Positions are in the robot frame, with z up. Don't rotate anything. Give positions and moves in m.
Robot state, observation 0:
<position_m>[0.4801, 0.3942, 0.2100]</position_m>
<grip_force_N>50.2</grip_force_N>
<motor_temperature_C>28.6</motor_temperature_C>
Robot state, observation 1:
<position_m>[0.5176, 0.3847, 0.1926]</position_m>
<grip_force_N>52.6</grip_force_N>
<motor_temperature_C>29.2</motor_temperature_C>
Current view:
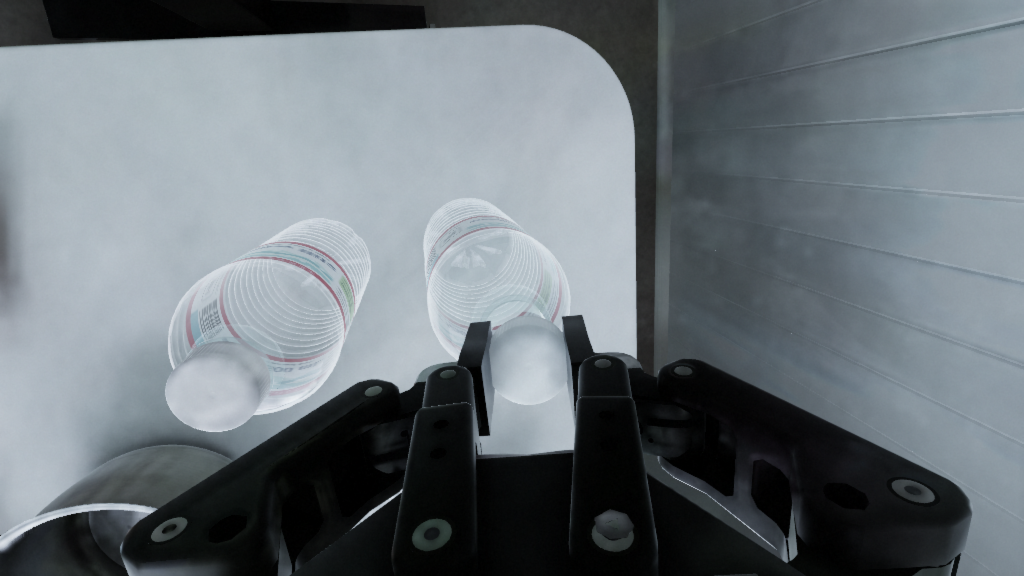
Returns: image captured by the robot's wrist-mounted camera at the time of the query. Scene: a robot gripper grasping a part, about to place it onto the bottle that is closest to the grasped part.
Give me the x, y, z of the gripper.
[0.5176, 0.3847, 0.1926]
